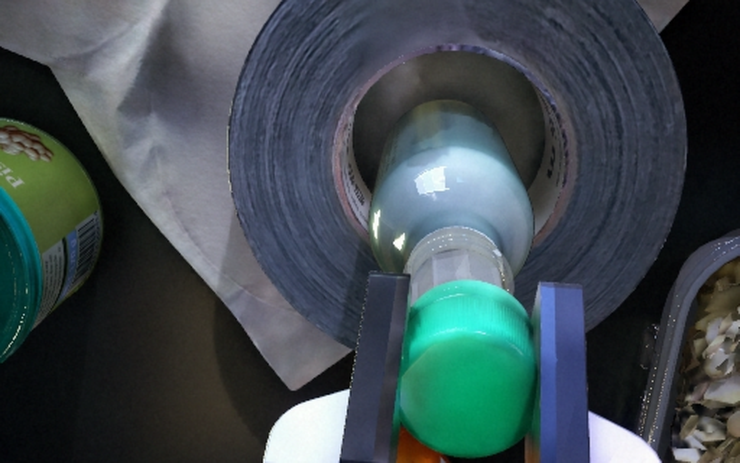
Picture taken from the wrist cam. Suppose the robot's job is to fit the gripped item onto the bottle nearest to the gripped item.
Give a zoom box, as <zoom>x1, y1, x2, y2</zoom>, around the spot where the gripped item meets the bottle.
<zoom>300, 150, 560, 410</zoom>
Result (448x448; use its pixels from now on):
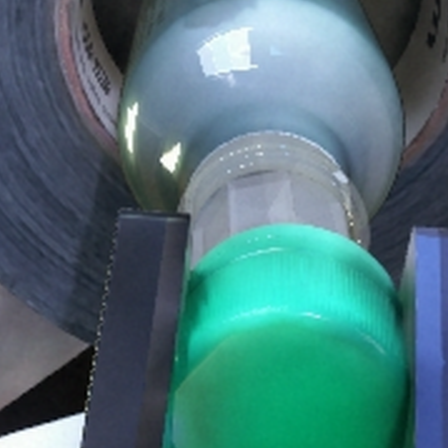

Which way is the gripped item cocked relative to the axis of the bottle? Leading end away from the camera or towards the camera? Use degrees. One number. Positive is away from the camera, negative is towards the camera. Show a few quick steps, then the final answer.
If it were straight, the gripped item would be seen about 25° from end-on
It's seen about 28° from end-on
Its rear end leans 28 - 25 = 3° away from the camera, so its leading end points towards the camera
Answer: -3

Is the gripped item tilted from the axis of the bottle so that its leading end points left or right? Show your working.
Leading end at (288, 327)
20 mm back along its center line: (287, 424)
If it were straight, that would be at (299, 415)
The difference has a component of 13.0 px left
At about 10.32 px/mm, that's 13.0 / 10.32 = 1.3 mm
Its rear end leans asin(1.3 / 20) = 4° that way, so its leading end points right
Answer: right

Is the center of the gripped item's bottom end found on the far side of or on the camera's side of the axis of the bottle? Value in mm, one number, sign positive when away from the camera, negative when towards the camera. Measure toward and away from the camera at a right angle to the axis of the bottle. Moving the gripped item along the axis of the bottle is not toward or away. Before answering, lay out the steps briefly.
Leading end at (288, 327), bottle at (277, 296)
Gap along the axis ≈ 13.3 mm
Pushed straight on, it lands at (282, 280)
Its miss has a component of 15.8 px towards the camera
Scale that way ≈ 7.71 px/mm
Offset = 15.8 / 7.71 = 2.0 mm
Answer: -2.0

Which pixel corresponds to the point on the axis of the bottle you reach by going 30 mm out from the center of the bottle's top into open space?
(291, 418)

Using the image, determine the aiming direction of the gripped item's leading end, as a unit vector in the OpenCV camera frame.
[0.12, -0.35, 0.93]
